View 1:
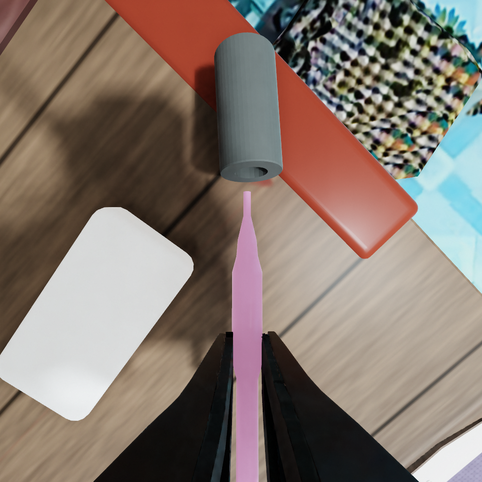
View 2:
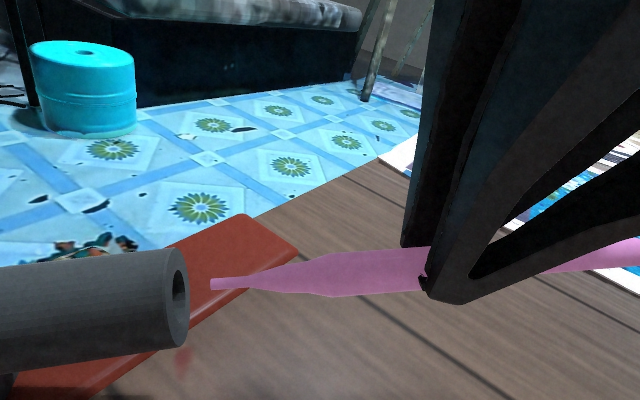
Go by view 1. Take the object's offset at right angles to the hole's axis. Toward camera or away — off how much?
4.8 mm toward the camera.
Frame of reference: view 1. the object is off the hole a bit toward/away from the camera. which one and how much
toward, 4.8 mm
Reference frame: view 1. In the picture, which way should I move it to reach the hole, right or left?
right
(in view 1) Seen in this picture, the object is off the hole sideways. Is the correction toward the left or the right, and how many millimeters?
Toward the right, 2.0 mm
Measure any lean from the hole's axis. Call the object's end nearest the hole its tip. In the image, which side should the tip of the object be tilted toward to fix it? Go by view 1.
Left
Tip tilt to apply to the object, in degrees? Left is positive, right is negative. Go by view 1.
+3°
